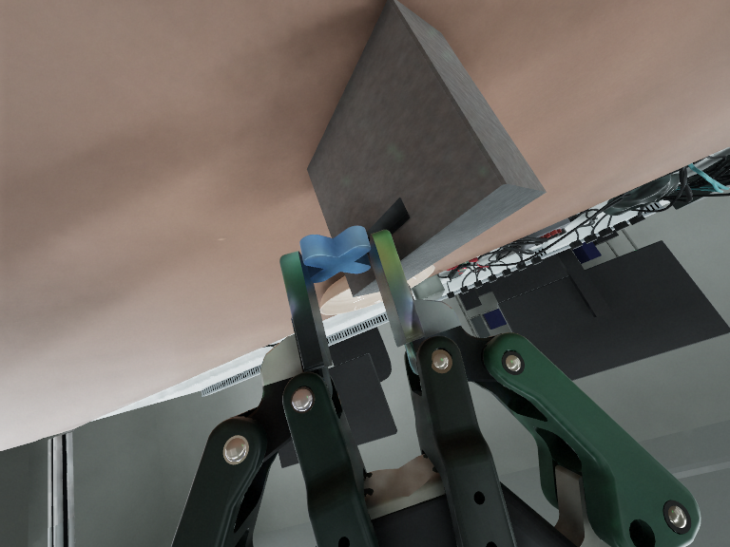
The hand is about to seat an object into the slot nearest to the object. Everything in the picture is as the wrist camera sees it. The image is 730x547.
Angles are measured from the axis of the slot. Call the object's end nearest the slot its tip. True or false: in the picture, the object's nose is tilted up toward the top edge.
False

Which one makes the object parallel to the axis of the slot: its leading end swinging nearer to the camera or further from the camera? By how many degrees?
9° nearer

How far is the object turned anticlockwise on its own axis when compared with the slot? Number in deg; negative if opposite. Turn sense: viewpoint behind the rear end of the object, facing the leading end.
-1

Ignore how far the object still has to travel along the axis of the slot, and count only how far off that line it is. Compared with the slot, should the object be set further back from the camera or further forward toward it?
Further forward

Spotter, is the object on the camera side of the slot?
No
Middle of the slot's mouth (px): (383, 228)
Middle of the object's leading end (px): (365, 262)
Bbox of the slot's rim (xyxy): [361, 196, 410, 255]
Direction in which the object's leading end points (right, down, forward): [0.68, 0.09, 0.73]
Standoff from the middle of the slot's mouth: 9.5 mm
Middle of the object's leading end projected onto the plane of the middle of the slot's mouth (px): (382, 260)
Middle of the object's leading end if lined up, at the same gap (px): (365, 229)
